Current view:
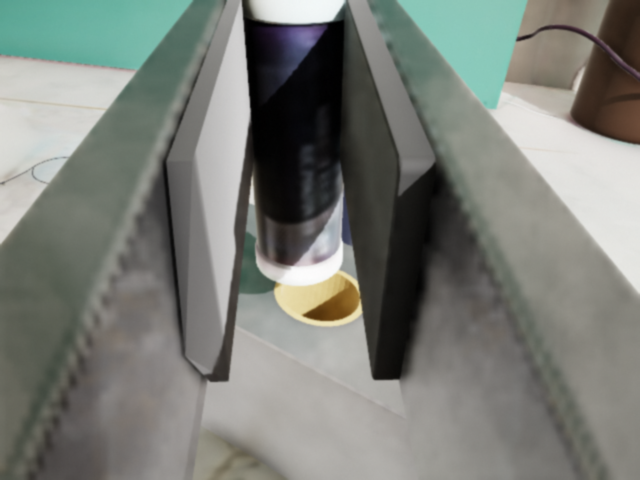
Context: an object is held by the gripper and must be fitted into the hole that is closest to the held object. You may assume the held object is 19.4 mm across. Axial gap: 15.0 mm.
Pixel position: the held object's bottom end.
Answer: (299, 258)
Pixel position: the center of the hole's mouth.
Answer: (320, 293)
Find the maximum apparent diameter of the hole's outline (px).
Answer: 79 px
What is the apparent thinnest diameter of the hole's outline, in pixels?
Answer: 51 px
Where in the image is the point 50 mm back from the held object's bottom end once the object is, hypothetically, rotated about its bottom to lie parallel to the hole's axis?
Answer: (331, 27)
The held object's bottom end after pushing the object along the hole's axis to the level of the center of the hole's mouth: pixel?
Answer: (292, 308)
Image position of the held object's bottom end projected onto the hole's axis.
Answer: (329, 245)
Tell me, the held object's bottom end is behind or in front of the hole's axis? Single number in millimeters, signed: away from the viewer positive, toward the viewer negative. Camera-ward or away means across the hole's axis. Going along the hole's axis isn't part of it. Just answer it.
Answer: -7.1
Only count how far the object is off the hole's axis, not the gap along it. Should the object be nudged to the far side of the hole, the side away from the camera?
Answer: Yes
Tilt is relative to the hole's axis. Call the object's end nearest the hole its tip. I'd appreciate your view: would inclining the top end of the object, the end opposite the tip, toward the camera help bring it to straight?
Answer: No
